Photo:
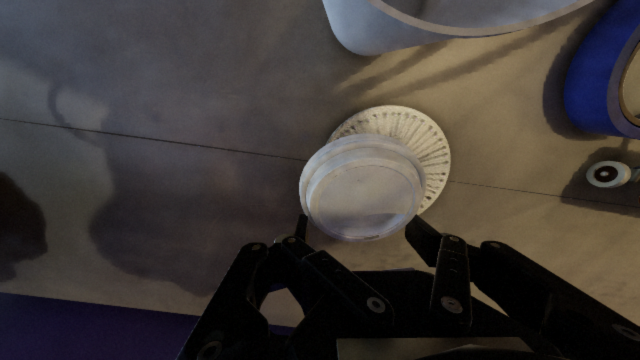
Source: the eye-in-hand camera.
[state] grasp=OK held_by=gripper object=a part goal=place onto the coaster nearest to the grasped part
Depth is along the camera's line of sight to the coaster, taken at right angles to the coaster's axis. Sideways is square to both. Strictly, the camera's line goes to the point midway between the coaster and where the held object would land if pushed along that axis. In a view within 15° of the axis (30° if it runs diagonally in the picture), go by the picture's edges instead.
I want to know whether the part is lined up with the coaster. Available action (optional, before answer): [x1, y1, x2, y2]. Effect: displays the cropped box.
[220, 40, 540, 360]
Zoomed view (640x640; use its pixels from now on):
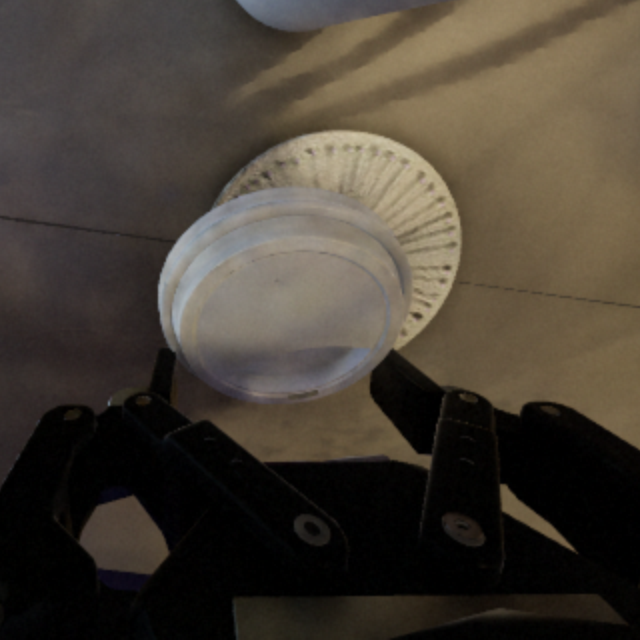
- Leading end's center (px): (279, 301)
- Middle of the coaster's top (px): (326, 269)
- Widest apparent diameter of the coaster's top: 273 px
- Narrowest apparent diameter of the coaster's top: 236 px
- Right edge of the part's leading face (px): (402, 248)
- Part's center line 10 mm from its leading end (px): (283, 319)
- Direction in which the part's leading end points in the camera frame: [0.00, -0.58, 0.82]
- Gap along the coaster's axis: 15.7 mm
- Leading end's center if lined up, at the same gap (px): (338, 284)
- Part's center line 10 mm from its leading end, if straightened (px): (283, 314)
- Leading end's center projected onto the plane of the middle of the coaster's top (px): (273, 285)

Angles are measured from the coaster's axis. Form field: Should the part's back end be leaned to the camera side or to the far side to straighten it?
The back end should be leaned 12° to the camera side.

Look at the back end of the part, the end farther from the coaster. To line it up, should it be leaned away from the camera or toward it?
Toward it
